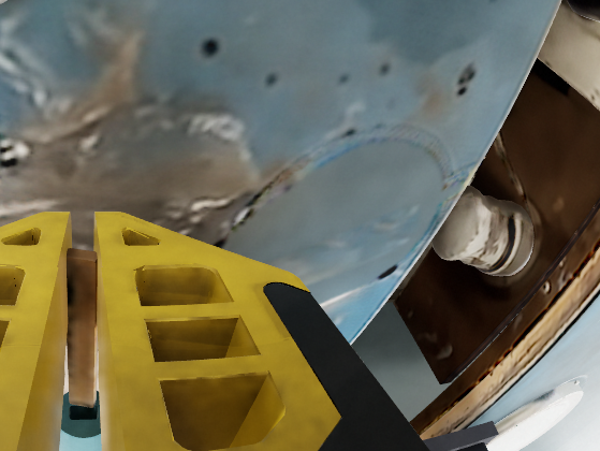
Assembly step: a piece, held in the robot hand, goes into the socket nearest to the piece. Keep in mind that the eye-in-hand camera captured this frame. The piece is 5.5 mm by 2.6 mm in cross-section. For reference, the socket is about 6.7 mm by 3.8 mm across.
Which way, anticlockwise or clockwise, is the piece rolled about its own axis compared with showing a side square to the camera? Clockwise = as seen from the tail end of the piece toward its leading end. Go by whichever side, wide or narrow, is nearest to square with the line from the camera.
clockwise
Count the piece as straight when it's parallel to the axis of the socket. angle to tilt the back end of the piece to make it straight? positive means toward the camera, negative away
+4.6°
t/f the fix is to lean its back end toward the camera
true
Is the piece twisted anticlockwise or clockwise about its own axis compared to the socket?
clockwise
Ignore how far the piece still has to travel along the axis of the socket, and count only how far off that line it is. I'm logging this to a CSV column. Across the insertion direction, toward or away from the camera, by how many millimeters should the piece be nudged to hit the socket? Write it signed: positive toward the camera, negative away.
-2.1
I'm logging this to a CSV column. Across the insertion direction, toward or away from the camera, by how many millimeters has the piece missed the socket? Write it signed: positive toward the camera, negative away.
2.1
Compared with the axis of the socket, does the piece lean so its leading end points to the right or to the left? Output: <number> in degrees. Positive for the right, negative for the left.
0.1
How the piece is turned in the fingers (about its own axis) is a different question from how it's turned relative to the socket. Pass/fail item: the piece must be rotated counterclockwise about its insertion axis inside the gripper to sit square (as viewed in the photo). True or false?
True
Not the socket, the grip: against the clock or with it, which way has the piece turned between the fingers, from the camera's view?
with
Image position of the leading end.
(82, 402)
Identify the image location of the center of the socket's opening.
(83, 412)
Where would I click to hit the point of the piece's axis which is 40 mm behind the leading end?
(81, 276)
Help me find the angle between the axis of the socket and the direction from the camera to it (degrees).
25.9°
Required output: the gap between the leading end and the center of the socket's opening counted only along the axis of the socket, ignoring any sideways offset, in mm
9.6 mm
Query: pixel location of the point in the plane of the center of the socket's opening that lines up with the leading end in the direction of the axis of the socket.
(82, 420)
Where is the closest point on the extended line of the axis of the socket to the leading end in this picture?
(83, 394)
